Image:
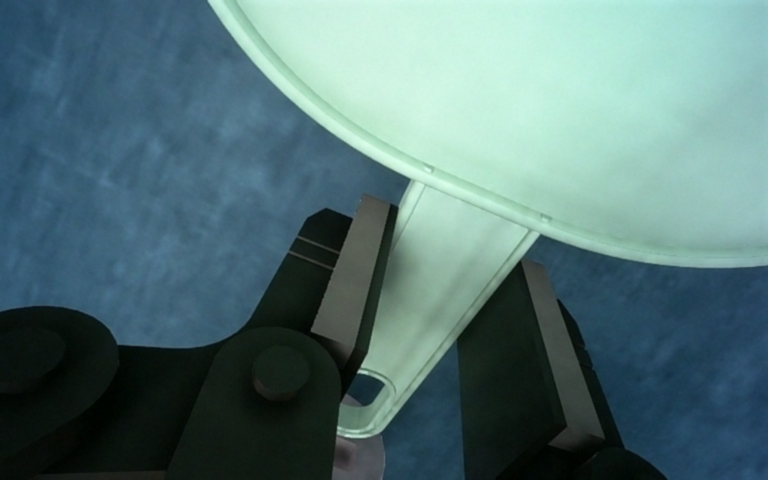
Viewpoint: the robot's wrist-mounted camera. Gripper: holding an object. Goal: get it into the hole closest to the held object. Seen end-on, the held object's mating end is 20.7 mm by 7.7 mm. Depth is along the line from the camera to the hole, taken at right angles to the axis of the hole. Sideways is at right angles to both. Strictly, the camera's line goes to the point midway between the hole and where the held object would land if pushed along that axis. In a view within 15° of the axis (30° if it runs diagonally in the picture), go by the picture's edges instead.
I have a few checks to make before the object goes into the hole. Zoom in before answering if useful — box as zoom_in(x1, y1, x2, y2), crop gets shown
zoom_in(230, 190, 520, 480)
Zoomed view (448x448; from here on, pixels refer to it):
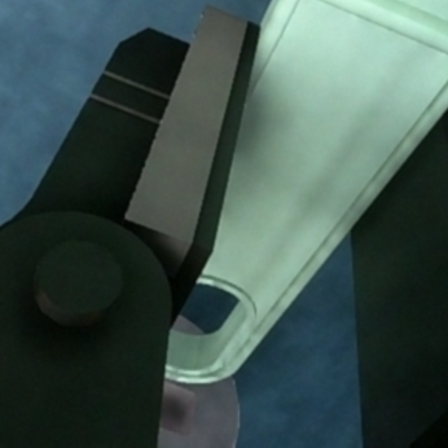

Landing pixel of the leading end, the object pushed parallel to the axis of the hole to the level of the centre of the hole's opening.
(135, 412)

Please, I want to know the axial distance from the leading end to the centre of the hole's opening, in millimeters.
20.5 mm

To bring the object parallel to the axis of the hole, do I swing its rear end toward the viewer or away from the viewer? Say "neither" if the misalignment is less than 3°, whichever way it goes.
neither

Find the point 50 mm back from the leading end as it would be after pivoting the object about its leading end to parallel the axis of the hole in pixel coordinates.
(279, 167)

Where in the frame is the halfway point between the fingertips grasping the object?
(309, 149)

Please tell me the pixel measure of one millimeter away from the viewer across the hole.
5.0

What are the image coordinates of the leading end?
(166, 358)

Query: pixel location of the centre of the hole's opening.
(141, 395)

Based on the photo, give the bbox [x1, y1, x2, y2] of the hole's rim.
[80, 355, 198, 437]

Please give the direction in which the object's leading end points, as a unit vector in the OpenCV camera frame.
[-0.36, 0.73, 0.58]

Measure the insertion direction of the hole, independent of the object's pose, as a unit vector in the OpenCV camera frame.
[-0.36, 0.74, 0.57]

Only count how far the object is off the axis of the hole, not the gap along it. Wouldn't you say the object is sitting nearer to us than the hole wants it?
Yes

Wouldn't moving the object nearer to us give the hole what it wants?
No

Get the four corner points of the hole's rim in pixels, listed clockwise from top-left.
(95, 355), (198, 393), (188, 437), (80, 398)

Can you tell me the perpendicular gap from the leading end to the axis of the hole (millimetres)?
3.5 mm
